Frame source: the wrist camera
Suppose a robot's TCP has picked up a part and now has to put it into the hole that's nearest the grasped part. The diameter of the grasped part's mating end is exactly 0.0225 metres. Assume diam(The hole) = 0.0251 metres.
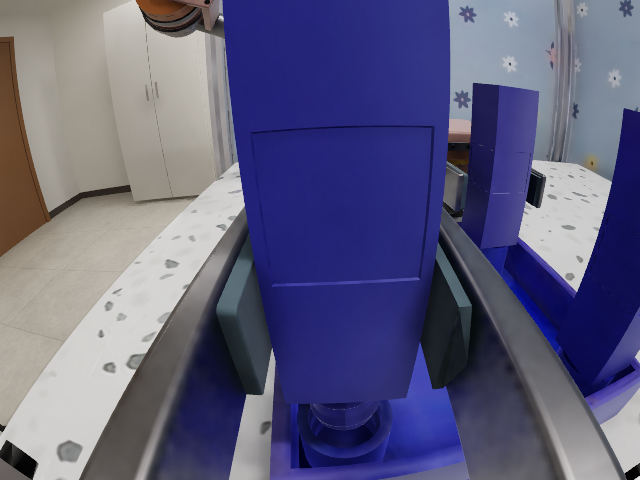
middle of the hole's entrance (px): (344,415)
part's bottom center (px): (343,405)
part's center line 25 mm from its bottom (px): (343,358)
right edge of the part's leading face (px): (374,403)
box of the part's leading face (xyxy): [312, 381, 374, 431]
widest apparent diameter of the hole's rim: 74 px
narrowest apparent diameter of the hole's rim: 61 px
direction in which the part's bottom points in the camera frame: [0.05, 0.88, 0.48]
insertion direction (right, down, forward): [0.06, 0.88, 0.47]
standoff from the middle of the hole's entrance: 4.5 mm
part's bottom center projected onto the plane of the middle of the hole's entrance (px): (343,411)

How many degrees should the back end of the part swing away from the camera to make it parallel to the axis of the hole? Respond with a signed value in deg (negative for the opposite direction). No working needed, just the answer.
0

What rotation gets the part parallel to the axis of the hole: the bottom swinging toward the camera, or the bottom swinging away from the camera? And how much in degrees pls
0°

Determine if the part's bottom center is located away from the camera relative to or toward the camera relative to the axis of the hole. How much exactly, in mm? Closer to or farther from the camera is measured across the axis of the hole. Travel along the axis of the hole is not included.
1.8 mm away
